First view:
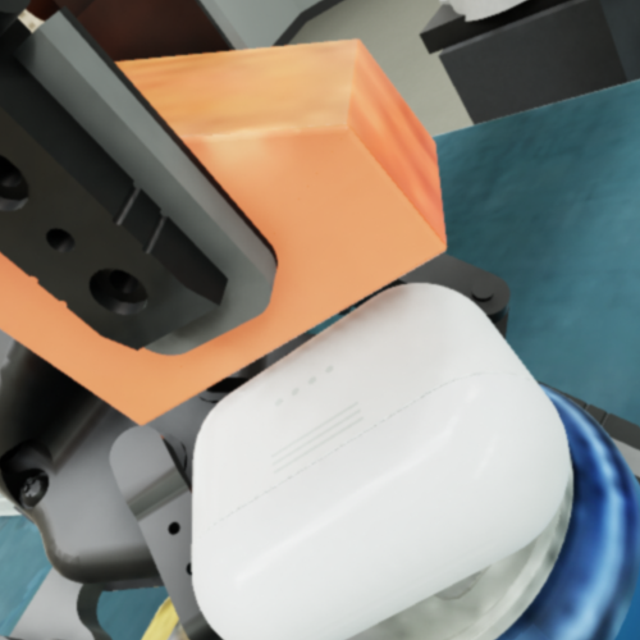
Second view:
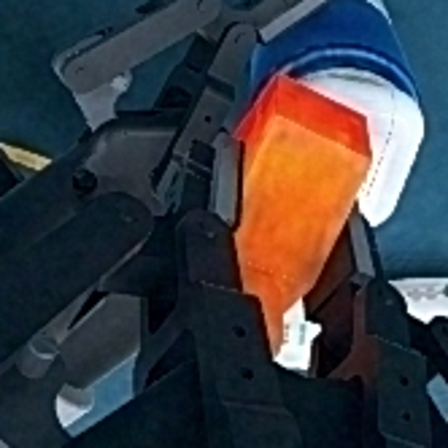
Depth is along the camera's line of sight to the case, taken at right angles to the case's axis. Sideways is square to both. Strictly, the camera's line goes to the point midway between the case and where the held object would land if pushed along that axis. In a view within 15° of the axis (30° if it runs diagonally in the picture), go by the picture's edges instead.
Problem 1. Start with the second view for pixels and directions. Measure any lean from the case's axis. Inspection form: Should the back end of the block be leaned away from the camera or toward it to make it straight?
The back end should be leaned 4.5° toward the camera.
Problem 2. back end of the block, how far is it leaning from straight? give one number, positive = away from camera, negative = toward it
+4.5°
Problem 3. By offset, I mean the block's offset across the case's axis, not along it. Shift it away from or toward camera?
Away
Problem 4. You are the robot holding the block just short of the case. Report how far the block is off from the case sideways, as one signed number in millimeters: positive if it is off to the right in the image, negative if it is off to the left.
-23.3 mm
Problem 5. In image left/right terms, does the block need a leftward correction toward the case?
No
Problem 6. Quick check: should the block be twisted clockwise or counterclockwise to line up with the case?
counterclockwise
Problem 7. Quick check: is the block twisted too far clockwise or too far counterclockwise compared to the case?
clockwise
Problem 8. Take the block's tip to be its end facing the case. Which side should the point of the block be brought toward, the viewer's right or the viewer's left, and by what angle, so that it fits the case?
The viewer's left, 3.8°
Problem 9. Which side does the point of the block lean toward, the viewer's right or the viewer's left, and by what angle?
The viewer's right, 3.8°
